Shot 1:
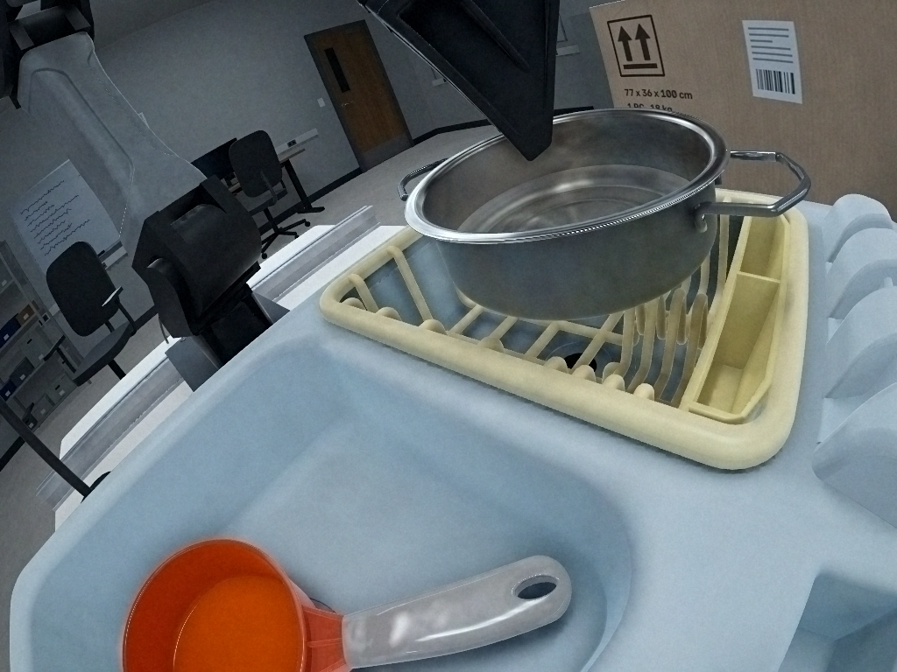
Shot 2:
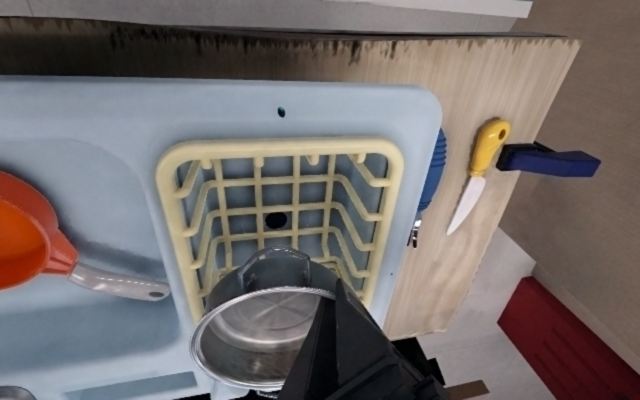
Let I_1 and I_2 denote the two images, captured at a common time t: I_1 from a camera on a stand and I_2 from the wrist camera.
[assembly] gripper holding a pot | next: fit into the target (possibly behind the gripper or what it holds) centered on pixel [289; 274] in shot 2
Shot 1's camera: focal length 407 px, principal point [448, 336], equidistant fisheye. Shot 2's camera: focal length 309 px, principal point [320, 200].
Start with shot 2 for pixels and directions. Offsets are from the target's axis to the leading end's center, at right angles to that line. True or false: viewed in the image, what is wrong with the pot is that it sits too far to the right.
False

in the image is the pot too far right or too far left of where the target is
too far left

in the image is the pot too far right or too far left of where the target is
too far left

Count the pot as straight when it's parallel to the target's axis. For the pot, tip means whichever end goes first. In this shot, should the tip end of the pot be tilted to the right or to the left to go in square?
It should be tilted to the left.

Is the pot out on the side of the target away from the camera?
Yes
